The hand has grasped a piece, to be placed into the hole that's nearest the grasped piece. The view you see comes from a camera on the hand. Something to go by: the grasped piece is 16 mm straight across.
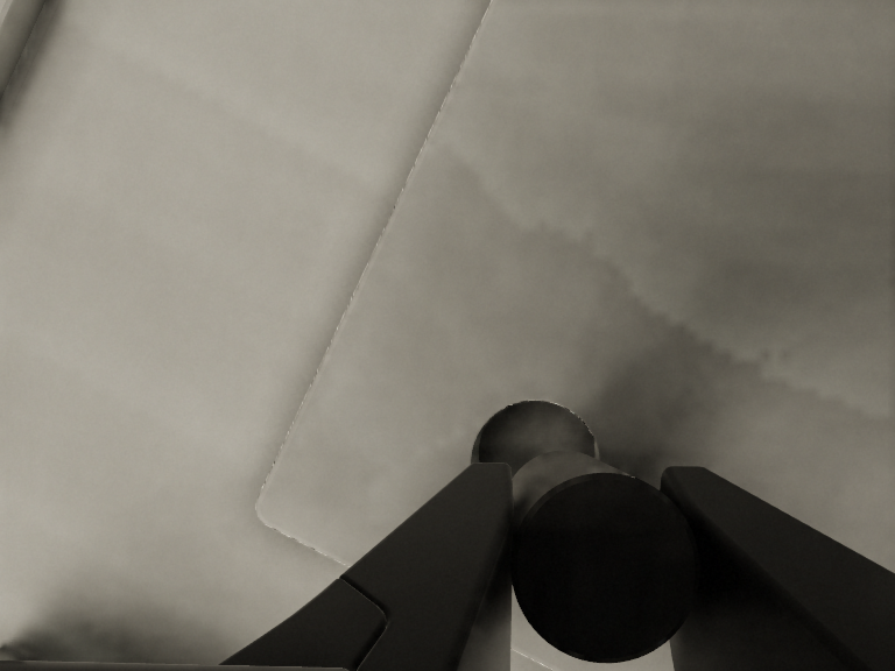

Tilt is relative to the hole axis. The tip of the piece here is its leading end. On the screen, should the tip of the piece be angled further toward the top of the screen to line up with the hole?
Yes

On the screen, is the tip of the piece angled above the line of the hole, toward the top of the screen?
No

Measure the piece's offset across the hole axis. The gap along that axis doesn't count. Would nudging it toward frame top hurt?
No

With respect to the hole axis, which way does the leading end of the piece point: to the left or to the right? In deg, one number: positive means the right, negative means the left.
-3

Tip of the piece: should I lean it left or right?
Right.

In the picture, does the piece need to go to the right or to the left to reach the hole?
It needs to go to the left.
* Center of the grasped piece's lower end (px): (564, 511)
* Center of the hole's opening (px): (535, 464)
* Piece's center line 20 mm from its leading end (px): (576, 528)
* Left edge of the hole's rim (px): (471, 463)
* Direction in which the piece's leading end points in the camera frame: [0.04, 0.07, 1.00]
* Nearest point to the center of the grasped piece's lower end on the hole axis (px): (535, 465)
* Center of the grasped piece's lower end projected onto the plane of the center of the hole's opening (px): (563, 510)
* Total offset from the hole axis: 7.1 mm
